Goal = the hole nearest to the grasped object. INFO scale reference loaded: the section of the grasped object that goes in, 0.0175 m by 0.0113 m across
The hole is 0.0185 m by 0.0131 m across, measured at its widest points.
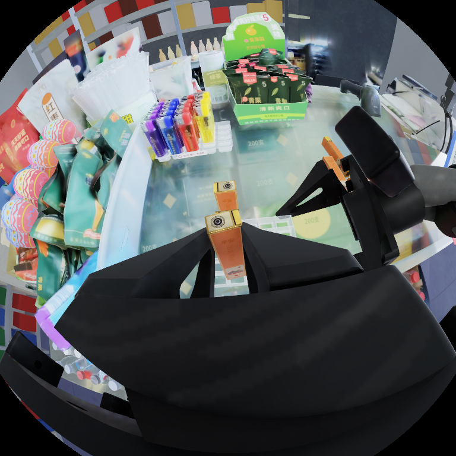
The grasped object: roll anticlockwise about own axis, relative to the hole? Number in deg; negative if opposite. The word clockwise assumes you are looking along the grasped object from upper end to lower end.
9
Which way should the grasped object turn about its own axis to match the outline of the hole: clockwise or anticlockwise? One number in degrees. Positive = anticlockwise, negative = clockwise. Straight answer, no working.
-9
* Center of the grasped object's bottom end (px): [235, 272]
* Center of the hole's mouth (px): [236, 276]
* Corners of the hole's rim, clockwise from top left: [226, 271], [245, 269], [246, 282], [227, 283]
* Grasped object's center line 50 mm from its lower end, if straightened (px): [230, 254]
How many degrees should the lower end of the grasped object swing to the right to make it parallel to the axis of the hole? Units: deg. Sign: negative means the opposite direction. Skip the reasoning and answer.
-1
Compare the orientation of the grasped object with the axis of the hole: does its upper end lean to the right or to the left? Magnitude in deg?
Left, 1°
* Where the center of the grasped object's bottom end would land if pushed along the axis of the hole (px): [236, 276]
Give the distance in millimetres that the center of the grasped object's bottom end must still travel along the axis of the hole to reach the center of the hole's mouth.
Can't tell exactly from nearly end-on: about 10 to 30 mm. A side view would settle it.
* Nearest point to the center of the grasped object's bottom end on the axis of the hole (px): [235, 271]
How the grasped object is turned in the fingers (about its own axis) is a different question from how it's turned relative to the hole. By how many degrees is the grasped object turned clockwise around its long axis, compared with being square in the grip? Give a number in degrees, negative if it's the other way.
-9
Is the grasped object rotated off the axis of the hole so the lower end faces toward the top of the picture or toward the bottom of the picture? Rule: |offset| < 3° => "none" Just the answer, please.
Down
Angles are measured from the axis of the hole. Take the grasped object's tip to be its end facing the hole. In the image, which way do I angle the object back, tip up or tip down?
Tip up
